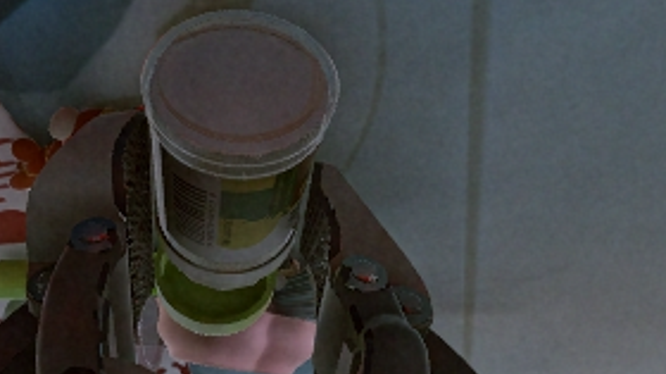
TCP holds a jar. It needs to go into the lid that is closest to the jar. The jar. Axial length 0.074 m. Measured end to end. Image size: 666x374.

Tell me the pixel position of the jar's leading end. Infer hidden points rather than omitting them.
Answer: (224, 234)
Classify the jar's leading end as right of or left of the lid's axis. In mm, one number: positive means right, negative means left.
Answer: 1.8
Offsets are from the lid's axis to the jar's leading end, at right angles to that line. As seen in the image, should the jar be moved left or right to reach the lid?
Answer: Left
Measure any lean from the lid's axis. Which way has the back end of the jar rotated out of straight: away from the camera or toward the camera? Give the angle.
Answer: Toward the camera, 6°
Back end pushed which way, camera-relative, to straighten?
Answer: Away from the camera.
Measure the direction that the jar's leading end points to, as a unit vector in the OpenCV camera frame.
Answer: [-0.01, 0.61, 0.79]
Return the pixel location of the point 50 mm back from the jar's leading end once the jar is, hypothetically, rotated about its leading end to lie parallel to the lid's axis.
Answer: (234, 124)
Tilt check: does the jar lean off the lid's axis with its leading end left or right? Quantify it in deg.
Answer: 0°
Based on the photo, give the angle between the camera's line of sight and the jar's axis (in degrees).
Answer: 27°
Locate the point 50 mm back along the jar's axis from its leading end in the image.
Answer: (233, 140)
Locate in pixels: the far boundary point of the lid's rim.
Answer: (220, 219)
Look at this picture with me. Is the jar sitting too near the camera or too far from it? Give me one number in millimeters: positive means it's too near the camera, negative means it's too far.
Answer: +2.3 mm
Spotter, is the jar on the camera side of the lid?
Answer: Yes
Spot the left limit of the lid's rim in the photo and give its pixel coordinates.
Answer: (161, 260)
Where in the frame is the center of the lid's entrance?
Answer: (215, 265)
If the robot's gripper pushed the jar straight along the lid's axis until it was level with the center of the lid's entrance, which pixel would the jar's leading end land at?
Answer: (220, 272)
